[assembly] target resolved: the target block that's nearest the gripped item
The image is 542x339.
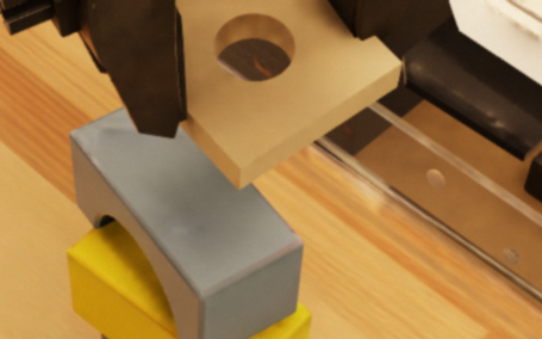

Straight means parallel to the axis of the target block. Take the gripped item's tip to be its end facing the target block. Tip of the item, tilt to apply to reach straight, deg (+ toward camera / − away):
11°

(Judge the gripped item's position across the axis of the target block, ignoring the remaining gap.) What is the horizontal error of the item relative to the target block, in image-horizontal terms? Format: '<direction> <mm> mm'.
right 16 mm

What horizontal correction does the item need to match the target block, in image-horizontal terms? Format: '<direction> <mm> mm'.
left 16 mm

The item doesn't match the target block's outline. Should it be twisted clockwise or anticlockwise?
clockwise

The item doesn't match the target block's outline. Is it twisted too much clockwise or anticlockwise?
anticlockwise

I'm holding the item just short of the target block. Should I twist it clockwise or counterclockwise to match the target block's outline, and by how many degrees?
Clockwise, 4 degrees.

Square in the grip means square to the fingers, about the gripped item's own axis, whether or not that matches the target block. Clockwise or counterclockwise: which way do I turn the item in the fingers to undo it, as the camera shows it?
clockwise

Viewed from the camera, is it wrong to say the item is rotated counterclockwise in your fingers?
No

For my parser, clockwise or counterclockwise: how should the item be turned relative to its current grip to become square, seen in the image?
clockwise
